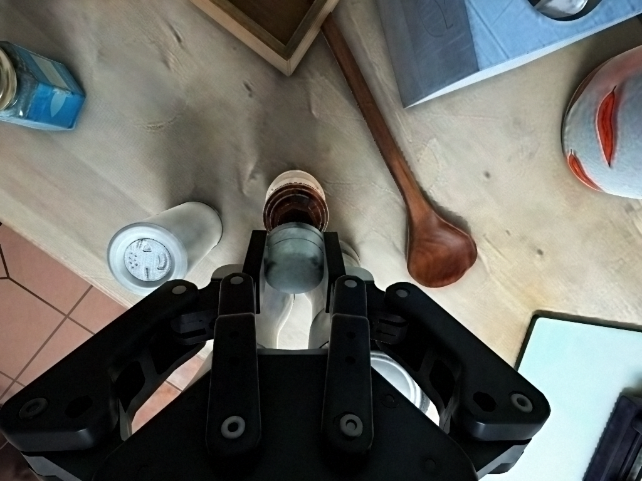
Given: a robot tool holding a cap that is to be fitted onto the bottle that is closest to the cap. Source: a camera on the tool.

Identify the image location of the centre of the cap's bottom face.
[295, 244]

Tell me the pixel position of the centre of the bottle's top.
[295, 227]

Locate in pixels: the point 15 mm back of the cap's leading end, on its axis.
[294, 266]

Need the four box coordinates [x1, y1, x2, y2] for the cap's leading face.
[265, 221, 325, 265]

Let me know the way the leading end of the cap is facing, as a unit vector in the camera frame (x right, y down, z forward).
[-0.04, -0.67, 0.74]

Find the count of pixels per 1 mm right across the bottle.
1.8

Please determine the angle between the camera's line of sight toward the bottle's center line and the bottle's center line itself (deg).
12

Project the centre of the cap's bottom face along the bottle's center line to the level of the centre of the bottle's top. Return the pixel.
[295, 235]

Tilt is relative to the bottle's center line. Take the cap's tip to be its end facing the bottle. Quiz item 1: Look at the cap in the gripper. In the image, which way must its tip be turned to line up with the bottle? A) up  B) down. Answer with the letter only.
B

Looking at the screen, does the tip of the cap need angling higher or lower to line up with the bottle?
Lower

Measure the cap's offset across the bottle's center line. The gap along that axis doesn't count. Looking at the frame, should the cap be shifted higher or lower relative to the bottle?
Higher

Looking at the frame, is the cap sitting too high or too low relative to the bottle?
Too low

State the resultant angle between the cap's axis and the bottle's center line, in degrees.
28
